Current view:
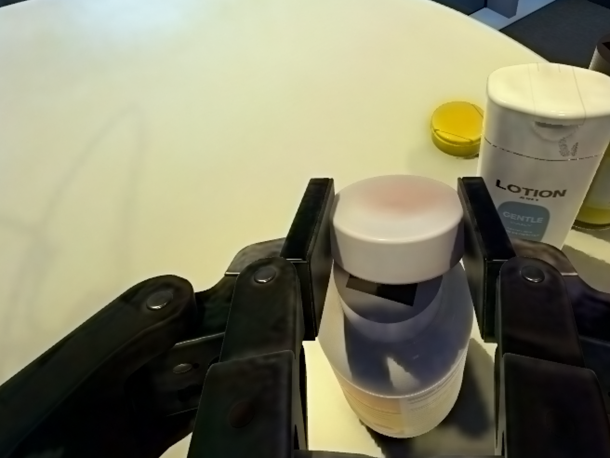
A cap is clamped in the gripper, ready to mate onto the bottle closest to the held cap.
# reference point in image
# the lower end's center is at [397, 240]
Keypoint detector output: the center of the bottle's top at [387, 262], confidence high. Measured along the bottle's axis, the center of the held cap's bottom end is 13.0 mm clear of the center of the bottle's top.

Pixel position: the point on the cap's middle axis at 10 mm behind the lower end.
[395, 208]
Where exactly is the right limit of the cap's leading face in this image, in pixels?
[464, 235]
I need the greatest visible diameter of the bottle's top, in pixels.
111 px
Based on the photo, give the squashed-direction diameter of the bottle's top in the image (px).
108 px
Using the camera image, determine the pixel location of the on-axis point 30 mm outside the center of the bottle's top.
[380, 209]
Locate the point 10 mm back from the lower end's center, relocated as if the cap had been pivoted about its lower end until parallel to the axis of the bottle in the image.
[395, 221]
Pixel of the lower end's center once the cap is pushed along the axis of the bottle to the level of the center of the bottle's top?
[399, 261]
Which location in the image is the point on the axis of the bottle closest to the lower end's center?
[384, 241]
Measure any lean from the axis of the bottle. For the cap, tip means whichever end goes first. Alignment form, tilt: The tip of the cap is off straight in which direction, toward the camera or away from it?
The tip is off straight by 29° toward the camera.
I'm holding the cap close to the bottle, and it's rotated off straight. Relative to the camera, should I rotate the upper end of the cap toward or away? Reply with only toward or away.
toward
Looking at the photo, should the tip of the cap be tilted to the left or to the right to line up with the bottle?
To the right.
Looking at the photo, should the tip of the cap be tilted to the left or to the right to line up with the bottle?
To the right.
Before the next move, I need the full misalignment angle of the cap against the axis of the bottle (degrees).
29 degrees
